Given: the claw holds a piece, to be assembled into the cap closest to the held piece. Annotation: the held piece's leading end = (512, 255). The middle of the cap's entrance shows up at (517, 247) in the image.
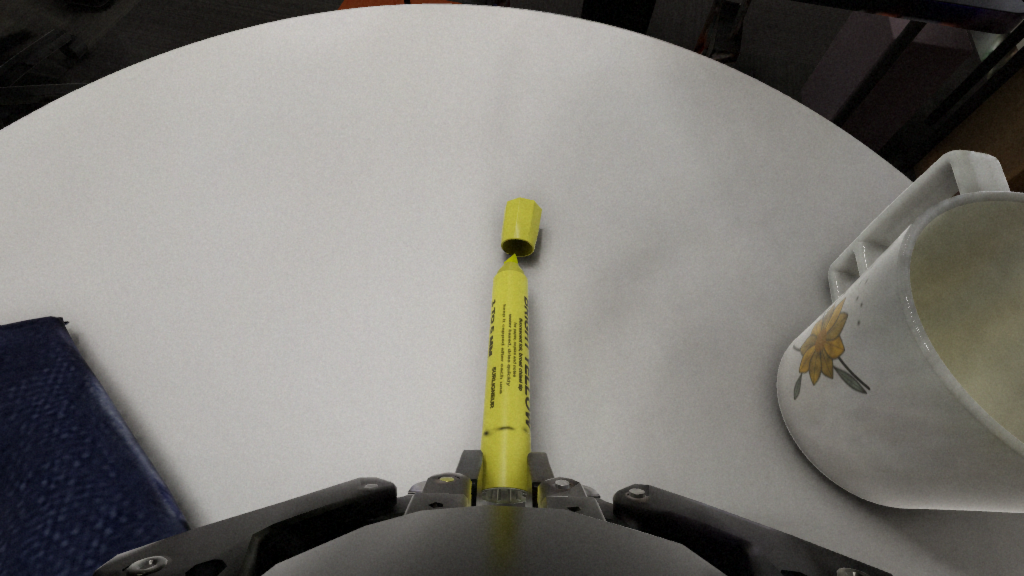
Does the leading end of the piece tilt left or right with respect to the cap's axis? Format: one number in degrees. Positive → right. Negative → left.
-5

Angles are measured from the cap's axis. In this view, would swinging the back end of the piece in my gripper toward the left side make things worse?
No

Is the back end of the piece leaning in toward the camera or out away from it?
toward

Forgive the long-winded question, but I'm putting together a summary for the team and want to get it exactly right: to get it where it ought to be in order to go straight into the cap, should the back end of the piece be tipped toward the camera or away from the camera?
Away

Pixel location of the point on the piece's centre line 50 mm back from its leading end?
(509, 345)

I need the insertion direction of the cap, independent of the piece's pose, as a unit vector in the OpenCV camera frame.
[0.13, -0.87, 0.47]

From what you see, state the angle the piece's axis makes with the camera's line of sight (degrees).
47 degrees

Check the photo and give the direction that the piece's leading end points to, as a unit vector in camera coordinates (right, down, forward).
[0.02, -0.77, 0.64]

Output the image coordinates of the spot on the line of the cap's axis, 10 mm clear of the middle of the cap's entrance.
(514, 265)

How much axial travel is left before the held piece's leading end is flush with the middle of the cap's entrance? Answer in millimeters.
4.5 mm

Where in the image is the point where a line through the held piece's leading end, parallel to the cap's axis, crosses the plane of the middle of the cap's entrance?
(513, 247)
